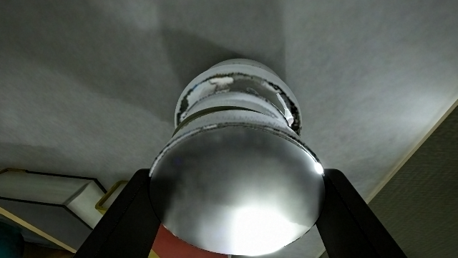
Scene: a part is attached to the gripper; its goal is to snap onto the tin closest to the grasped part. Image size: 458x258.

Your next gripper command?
Swing the part's tail end 4° left and 11° away from the camera, pivoting on its leading end. Move the part 2.9 mm left. Then guide it straight on.
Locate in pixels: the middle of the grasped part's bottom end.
[235, 180]
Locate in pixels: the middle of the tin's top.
[230, 164]
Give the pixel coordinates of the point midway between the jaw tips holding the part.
[235, 173]
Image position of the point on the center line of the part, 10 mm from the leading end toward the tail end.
[235, 200]
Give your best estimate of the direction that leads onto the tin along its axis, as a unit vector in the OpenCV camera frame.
[0.12, -0.55, 0.83]
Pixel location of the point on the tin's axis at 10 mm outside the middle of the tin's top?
[227, 182]
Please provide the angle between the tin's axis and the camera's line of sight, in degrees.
48°
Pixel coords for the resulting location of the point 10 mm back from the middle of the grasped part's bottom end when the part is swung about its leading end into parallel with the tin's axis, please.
[232, 203]
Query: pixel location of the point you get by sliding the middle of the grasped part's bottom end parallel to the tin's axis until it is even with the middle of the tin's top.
[236, 165]
